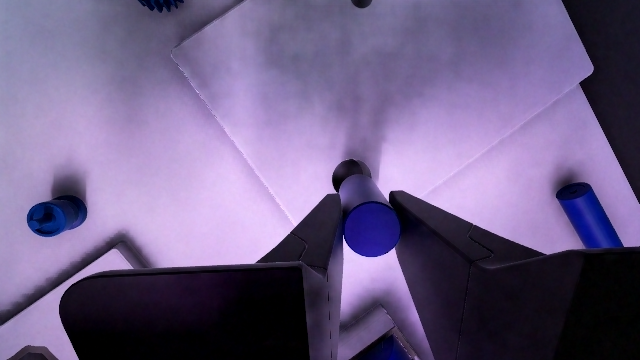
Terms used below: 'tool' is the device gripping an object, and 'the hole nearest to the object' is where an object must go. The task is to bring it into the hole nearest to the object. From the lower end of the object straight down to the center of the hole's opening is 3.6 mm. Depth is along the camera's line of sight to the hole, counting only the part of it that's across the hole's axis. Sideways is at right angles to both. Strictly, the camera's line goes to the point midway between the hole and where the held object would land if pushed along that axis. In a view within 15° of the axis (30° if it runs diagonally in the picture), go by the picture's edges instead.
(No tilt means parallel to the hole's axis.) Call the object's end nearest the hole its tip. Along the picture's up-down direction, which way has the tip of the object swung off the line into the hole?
Upward

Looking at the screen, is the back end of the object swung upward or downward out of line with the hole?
downward

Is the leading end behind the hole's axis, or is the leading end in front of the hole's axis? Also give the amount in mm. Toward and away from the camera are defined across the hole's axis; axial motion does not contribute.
behind, 4.3 mm

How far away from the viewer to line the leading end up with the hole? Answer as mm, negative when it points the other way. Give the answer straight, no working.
-4.3

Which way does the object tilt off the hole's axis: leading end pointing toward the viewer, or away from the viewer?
away

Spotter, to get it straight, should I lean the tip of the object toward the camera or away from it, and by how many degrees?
Toward the camera, 7°
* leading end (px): [358, 193]
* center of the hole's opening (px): [352, 179]
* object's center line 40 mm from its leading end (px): [368, 220]
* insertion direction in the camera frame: [-0.14, -0.12, 0.98]
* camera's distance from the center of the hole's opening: 14.5 cm
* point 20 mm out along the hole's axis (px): [364, 185]
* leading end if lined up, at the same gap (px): [354, 180]
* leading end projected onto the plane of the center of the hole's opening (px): [356, 191]
